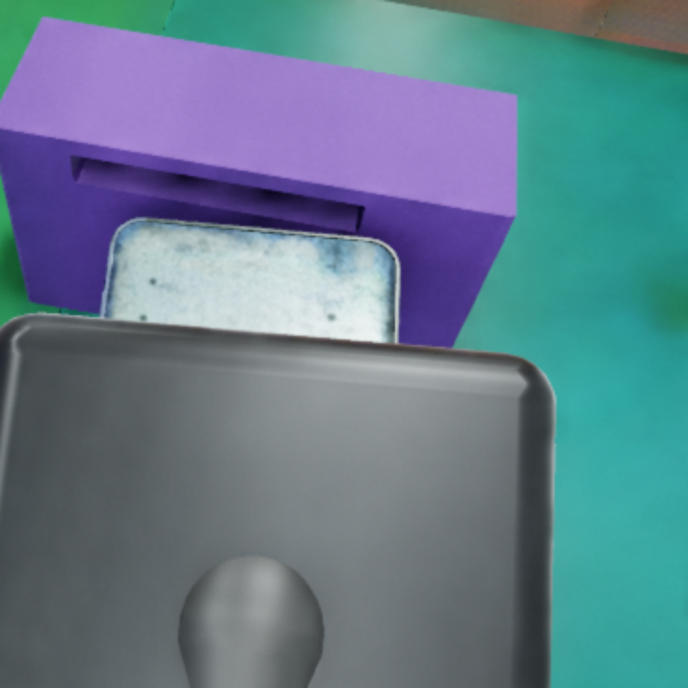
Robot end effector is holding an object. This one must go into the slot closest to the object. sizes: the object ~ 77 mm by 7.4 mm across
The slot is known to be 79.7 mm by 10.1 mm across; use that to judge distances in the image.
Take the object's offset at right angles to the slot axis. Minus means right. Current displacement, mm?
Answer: -13.5 mm
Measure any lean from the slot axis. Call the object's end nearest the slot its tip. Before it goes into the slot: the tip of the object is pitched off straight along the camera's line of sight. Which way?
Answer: Toward the lens
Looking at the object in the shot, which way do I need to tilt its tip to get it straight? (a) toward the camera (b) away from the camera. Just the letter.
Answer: b
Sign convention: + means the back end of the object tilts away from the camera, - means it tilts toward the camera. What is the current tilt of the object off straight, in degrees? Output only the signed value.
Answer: +13
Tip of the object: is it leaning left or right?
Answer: Left.
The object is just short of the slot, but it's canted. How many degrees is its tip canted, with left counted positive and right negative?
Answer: +7°
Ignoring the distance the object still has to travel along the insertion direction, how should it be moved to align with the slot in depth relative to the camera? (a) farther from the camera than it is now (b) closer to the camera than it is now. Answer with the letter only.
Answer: b
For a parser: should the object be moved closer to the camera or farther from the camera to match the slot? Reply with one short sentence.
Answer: It should be moved closer to the camera.
